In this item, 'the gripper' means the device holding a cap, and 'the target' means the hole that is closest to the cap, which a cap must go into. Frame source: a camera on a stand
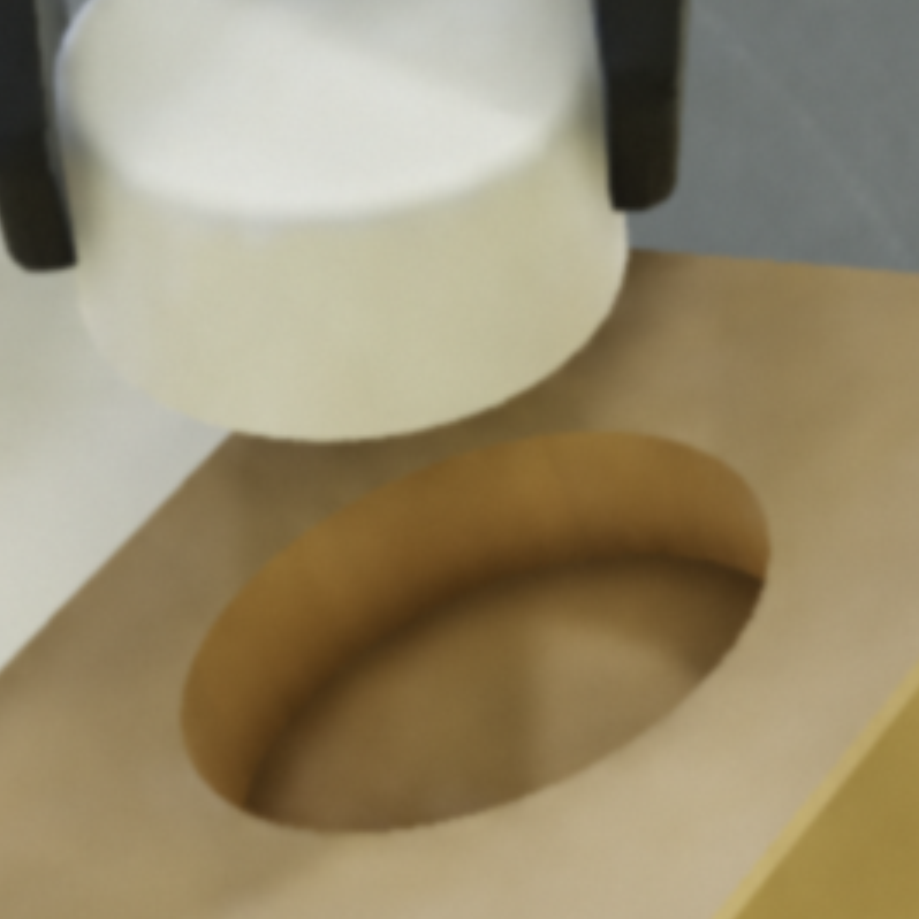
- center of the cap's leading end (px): [350, 261]
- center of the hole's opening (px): [470, 622]
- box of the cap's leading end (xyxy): [78, 96, 625, 442]
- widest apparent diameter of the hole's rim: 625 px
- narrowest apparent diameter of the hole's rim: 342 px
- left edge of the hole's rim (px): [184, 747]
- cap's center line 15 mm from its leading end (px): [326, 43]
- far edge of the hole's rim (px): [406, 475]
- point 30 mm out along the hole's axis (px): [272, 177]
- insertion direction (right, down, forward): [0.38, 0.82, 0.43]
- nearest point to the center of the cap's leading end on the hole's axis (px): [357, 368]
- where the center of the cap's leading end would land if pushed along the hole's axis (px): [459, 509]
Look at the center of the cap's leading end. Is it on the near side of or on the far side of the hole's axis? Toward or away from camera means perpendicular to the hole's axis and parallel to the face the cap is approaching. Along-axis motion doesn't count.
far side
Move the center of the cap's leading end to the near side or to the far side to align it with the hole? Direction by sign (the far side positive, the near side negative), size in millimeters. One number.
-11
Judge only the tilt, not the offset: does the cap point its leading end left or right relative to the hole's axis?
left
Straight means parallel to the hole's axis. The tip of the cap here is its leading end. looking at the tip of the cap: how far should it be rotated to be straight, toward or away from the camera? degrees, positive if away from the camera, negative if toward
-12°
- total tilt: 18°
